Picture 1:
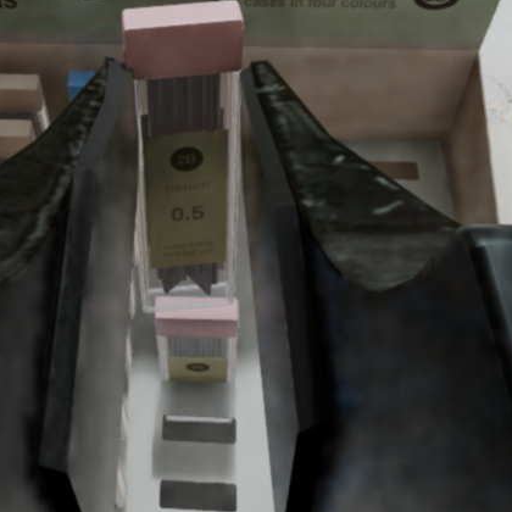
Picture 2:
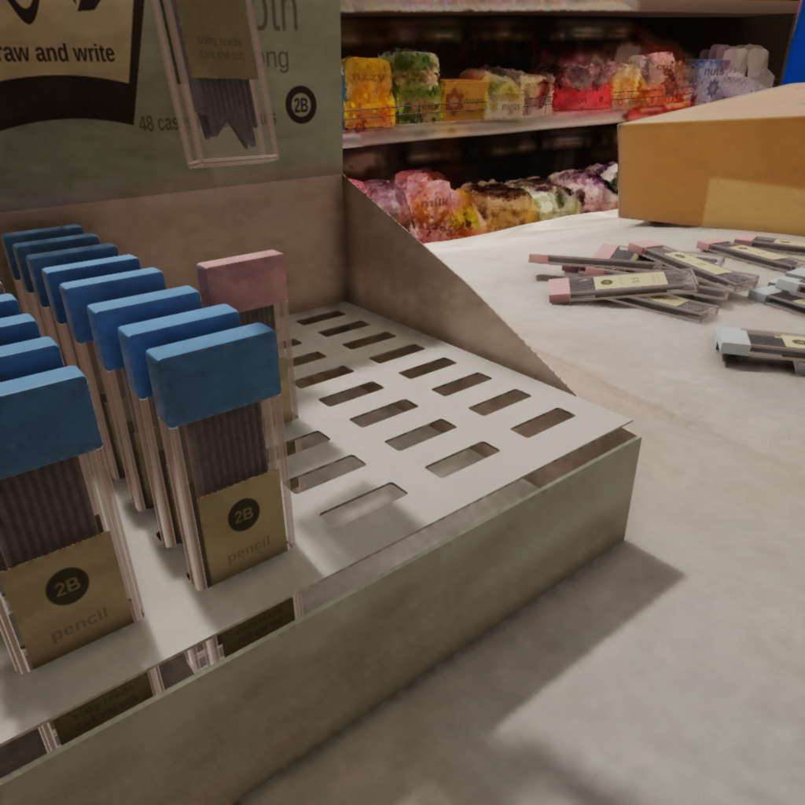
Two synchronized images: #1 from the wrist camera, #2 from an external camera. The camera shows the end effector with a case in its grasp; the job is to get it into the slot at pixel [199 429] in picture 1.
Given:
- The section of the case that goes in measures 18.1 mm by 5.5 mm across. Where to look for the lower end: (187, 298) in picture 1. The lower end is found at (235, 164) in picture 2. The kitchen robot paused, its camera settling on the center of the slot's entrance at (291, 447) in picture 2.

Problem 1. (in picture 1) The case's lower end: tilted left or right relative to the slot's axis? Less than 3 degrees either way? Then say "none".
none
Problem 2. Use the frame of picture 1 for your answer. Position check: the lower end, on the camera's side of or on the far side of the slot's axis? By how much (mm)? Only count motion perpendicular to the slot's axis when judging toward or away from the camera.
Far side, 8 mm
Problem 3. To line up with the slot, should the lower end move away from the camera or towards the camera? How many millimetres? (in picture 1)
Towards, 8 mm
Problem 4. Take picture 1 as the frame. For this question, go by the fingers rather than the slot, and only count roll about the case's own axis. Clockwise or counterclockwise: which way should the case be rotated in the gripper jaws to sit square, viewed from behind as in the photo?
Clockwise
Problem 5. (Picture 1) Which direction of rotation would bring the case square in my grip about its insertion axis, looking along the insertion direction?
Clockwise
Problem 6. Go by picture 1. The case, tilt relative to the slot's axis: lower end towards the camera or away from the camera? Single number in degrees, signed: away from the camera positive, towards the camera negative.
-12
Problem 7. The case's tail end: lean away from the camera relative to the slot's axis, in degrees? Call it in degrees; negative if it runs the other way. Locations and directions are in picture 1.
+12
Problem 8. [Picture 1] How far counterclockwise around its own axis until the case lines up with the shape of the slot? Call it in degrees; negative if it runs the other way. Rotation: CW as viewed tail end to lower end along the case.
-9
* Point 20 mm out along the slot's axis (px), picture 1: (198, 402)
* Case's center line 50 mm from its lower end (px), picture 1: (183, 121)
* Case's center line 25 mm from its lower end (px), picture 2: (205, 16)
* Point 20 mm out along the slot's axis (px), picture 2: (283, 364)
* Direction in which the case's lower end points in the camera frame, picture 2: [0.14, 0.95, 0.30]
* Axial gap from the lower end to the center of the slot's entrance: 59 mm
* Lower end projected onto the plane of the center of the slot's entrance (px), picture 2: (267, 437)
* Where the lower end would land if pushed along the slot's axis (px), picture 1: (191, 394)
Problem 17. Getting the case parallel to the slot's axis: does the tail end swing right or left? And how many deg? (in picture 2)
Right, 5 degrees
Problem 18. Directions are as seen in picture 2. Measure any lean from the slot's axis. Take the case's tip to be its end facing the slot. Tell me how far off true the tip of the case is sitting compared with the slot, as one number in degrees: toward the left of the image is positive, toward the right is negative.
-5°
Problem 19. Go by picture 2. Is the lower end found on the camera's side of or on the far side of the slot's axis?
Far side
